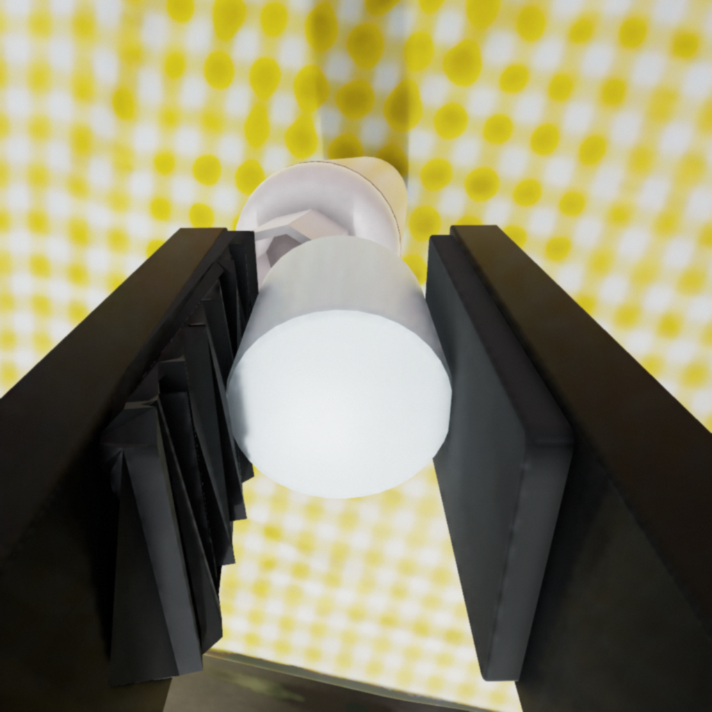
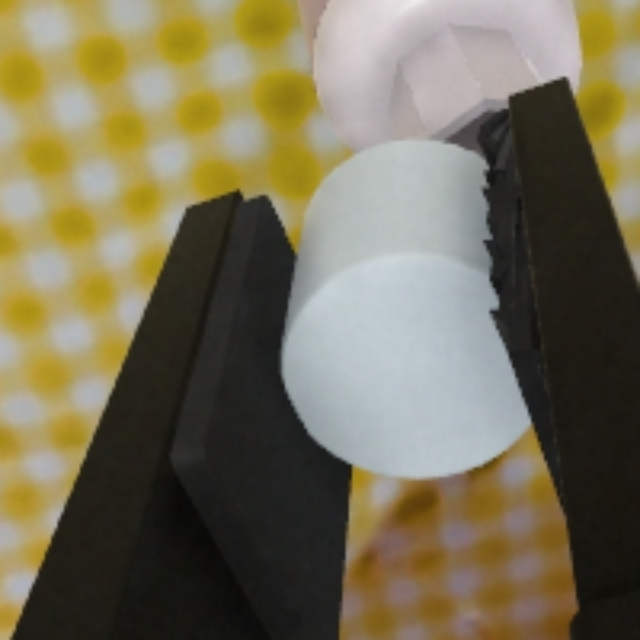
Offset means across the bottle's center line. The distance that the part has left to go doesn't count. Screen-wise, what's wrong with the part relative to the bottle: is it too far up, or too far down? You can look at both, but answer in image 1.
It's too far down on the screen.
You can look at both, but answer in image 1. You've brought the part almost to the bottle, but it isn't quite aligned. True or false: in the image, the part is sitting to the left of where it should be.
False
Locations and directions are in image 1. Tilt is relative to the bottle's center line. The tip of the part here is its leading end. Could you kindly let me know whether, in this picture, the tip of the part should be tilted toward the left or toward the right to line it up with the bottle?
The tip should be tilted toward the right.
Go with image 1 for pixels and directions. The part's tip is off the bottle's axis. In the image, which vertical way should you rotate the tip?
Down
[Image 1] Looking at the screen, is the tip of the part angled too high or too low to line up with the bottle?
Too high
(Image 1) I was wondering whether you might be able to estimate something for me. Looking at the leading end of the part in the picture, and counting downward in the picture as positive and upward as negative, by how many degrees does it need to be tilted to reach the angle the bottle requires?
+6.8°
